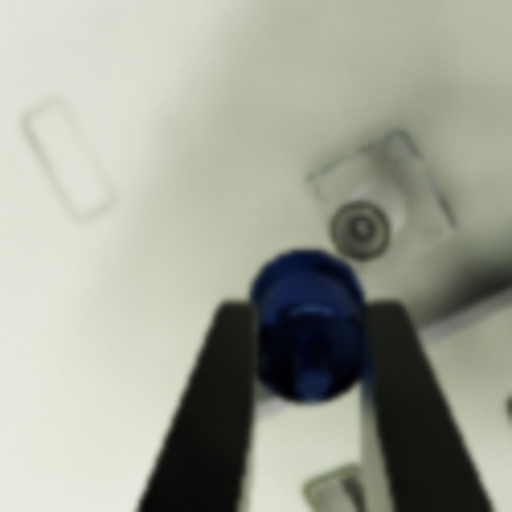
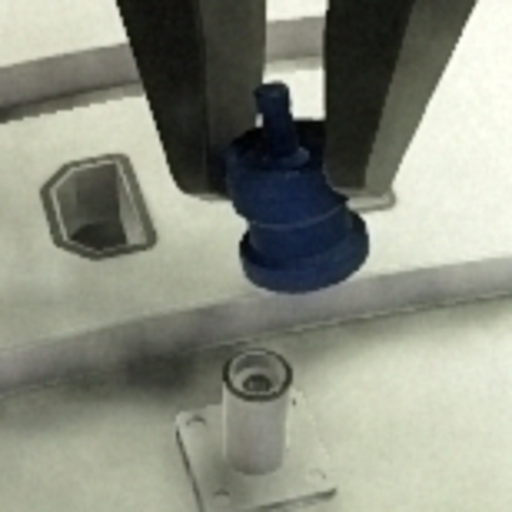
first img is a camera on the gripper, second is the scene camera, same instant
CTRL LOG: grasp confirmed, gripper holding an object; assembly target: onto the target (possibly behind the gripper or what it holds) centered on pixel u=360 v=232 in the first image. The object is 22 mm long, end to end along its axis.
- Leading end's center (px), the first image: [306, 300]
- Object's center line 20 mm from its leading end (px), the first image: [312, 378]
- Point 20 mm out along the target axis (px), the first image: [329, 272]
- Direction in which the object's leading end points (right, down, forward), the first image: [-0.02, -0.28, 0.96]
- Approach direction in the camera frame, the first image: [0.24, -0.15, 0.96]
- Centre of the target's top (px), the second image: [257, 372]
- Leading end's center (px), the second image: [306, 258]
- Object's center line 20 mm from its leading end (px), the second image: [273, 102]
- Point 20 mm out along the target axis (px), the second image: [262, 252]
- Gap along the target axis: 15.1 mm
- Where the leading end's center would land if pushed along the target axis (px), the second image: [299, 347]
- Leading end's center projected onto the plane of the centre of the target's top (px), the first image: [331, 268]
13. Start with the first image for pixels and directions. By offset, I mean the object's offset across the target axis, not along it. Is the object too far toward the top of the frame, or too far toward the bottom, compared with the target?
Too far toward the bottom
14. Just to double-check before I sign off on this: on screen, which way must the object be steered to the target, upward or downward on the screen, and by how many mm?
Upward, 5.2 mm
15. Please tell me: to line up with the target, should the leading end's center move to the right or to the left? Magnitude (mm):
Right, 3.9 mm
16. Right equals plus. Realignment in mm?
3.9 mm
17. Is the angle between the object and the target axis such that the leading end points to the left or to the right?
Left
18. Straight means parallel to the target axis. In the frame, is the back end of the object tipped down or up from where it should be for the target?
down
